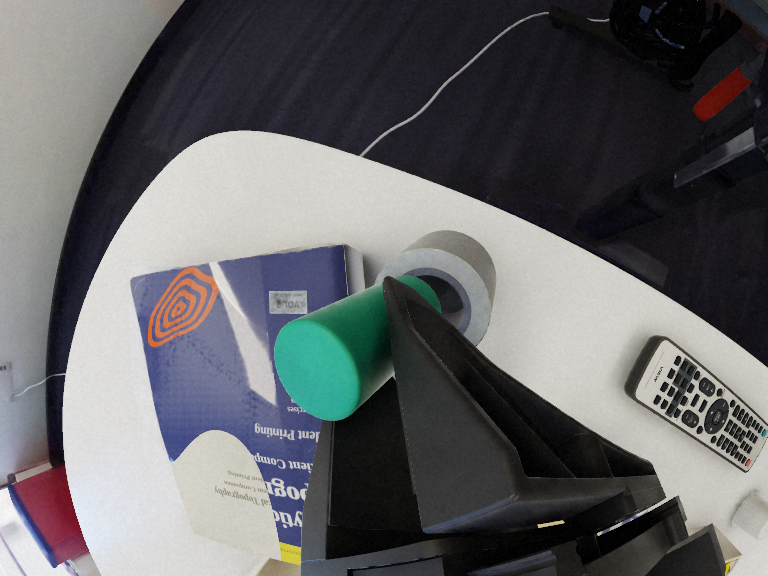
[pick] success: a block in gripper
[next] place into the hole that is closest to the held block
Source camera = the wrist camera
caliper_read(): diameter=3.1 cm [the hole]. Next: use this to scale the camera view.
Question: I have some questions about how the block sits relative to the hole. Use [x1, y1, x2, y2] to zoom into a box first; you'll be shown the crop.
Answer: [290, 200, 560, 470]
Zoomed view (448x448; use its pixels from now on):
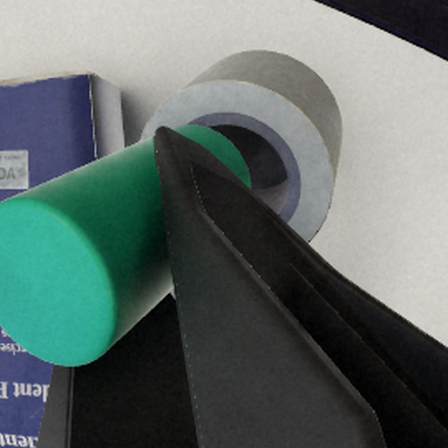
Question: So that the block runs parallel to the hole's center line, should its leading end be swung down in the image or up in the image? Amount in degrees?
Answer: up, 6 degrees
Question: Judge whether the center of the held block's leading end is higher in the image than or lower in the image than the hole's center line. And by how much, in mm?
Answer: higher, 3.4 mm
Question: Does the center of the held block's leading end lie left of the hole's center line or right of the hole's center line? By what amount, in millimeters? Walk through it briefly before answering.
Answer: Leading end at x=196, y=182, hole at x=230, y=181
Gap along the axis ≈ 10.9 mm
Pushed straight in, it lands at x=208, y=166
Its miss has a component of 22.4 px left
Scale that way ≈ 3.72 px/mm
Offset = 22.4 / 3.72 = 6.0 mm
Answer: left, 6.0 mm
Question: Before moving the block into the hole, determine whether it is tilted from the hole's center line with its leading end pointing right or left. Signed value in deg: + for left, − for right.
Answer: -7
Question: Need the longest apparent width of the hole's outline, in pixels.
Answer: 118 px
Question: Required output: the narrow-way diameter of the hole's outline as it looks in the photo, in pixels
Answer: 104 px
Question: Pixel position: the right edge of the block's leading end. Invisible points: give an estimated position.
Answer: x=252, y=193
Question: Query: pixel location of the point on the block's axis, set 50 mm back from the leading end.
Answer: x=74, y=259
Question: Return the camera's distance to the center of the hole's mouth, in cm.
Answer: 14.5 cm
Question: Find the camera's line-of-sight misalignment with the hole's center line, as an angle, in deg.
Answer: 27 degrees
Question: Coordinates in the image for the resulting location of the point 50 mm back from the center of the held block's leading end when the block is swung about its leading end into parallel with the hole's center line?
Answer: x=107, y=297
